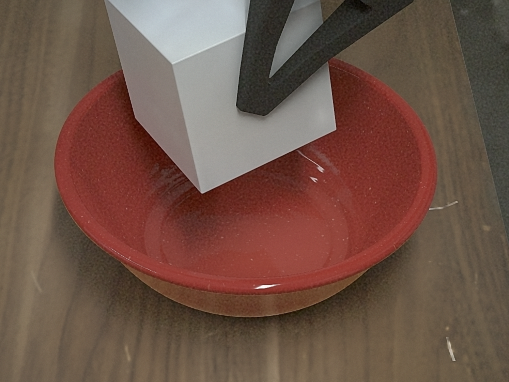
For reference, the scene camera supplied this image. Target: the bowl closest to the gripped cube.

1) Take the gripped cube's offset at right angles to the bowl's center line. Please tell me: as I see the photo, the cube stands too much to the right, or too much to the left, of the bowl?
Too much to the left

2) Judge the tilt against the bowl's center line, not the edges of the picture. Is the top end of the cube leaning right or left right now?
Left

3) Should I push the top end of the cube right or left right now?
Right

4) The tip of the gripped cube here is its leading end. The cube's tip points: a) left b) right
b

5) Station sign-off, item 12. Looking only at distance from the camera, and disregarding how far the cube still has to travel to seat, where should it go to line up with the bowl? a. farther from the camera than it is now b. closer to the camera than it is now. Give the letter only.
b

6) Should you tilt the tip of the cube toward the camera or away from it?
away

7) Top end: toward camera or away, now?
away

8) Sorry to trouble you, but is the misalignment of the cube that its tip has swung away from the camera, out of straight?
No
